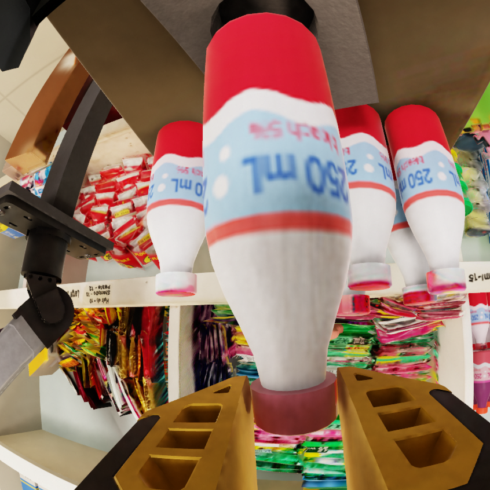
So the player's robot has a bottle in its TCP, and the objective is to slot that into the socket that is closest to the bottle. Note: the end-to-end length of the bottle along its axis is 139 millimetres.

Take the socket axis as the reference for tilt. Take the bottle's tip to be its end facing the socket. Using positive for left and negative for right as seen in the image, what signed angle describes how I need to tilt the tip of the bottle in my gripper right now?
-6°

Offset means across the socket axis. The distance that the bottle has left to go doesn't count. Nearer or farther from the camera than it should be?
farther

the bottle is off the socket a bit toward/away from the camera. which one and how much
away, 3.8 mm

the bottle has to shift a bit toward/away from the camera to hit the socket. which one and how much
toward, 3.8 mm

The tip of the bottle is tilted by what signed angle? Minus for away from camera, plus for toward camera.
+10°

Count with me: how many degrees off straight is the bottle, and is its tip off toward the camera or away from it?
10 degrees, toward the camera.
